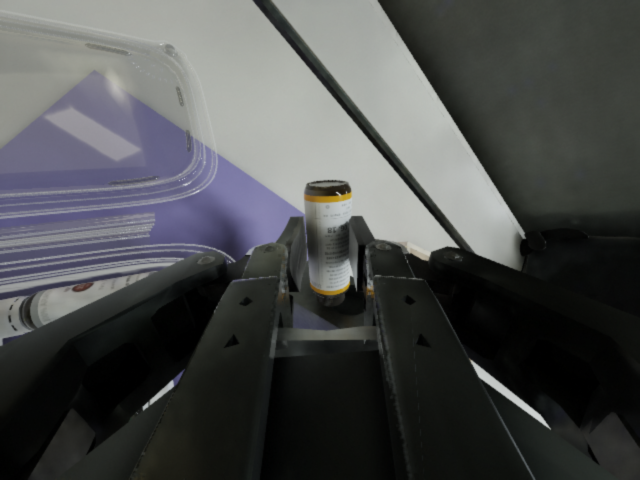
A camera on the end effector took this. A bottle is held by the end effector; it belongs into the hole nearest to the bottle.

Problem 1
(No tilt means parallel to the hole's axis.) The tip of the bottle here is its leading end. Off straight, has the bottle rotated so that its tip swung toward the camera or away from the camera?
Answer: Toward the camera
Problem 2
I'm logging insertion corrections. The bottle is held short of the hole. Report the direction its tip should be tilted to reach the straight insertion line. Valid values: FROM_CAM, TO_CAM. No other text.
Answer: FROM_CAM
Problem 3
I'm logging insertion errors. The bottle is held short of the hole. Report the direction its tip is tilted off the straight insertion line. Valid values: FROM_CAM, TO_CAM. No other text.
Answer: TO_CAM
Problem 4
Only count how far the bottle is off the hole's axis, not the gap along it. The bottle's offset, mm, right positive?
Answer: -11.9 mm
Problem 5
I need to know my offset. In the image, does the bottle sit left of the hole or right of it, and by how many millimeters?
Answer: Left of it, 11.9 mm
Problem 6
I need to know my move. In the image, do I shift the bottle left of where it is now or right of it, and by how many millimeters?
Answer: Right of it, 11.9 mm
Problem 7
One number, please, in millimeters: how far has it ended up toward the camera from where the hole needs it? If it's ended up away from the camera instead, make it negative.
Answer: +1.5 mm
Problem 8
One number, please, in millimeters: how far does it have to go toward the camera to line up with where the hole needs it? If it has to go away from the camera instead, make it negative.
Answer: -1.5 mm
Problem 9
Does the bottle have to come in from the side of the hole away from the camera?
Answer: No
